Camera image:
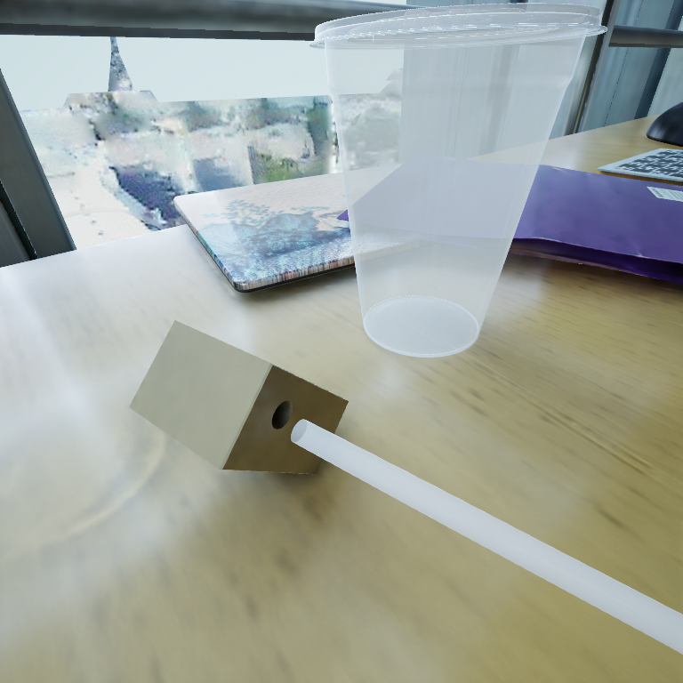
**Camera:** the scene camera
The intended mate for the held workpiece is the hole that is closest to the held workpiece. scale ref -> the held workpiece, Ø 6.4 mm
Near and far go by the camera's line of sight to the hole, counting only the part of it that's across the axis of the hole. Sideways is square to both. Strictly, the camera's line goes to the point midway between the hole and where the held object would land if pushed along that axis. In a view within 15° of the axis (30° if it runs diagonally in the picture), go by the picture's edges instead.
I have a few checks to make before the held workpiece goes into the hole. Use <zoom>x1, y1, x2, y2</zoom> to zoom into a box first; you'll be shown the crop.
<zoom>240, 370, 420, 550</zoom>
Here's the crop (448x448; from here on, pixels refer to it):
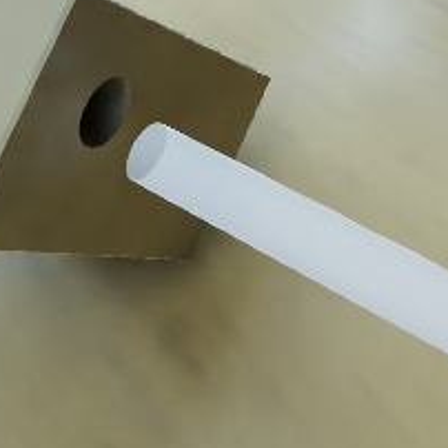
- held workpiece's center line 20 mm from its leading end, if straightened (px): [308, 238]

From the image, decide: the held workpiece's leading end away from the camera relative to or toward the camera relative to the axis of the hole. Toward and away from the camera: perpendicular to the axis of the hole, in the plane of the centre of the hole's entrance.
away

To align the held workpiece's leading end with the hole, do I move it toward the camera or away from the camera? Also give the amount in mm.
toward, 2.8 mm
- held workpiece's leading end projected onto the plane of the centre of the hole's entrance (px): [111, 132]
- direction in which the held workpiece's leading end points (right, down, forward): [-0.82, -0.30, 0.49]
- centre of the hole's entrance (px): [106, 112]
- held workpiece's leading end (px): [147, 151]
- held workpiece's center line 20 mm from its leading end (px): [309, 237]

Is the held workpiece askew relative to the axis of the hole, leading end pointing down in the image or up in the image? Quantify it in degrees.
0°
